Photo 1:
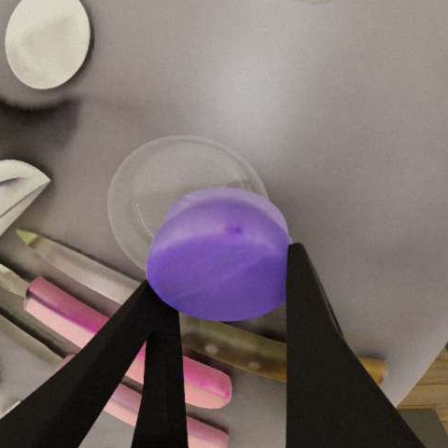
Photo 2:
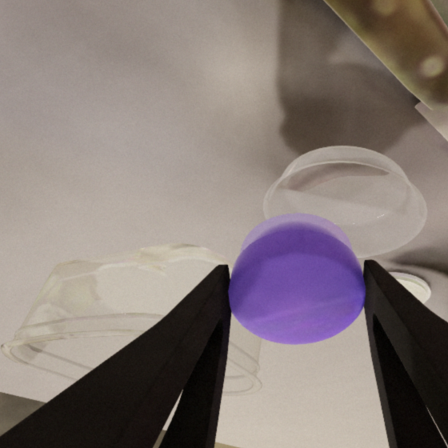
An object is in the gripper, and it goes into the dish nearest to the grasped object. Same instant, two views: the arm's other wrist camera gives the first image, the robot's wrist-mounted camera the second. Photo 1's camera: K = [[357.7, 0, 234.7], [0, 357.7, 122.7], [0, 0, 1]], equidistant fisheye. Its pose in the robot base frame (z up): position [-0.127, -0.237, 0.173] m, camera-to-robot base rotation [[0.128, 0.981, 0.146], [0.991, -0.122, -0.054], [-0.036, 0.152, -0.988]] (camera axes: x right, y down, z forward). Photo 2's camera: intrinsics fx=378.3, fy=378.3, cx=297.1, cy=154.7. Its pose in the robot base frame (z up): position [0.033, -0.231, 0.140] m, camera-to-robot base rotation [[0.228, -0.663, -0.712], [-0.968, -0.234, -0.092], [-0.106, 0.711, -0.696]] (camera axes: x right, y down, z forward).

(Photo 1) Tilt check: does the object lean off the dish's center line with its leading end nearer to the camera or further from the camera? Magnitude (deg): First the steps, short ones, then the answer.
If it were straight, the object would be seen about 27° from end-on
It's seen about 46° from end-on
Its back end leans 46 - 27 = 19° further from the camera, so its leading end points nearer to the camera
Final answer: 19° nearer
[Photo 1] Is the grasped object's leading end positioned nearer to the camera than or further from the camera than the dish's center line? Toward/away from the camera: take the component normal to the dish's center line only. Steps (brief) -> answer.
Photo 1: leading end at [224, 235], dish at [186, 217]
Photo 2: leading end at [296, 257], dish at [342, 215]
Let g be the gap along the axis, d the offset away from photo 1's camera, and s the offset to the right in photo 1
s ≈ 13.5 mm
In photo 1 it looks 0.9 mm out along the axis: 0.43 g + 0.89 d - 0.11 s = 0.9
In photo 2 it looks 14.6 mm out along the axis: 0.81 g - 0.45 d - 0.38 s = 14.6
Solving: g = 20.4 mm, d = -7.2 mm
Final answer: nearer
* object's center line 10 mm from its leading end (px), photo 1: [222, 261]
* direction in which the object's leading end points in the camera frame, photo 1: [0.04, -0.46, 0.89]
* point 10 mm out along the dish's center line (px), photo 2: [342, 238]
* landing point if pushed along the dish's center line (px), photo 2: [302, 208]
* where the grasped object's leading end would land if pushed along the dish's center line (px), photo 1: [228, 210]
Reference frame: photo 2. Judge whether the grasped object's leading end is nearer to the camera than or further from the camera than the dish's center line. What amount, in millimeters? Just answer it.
2.2 mm nearer
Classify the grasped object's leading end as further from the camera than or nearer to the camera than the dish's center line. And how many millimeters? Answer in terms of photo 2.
2.2 mm nearer
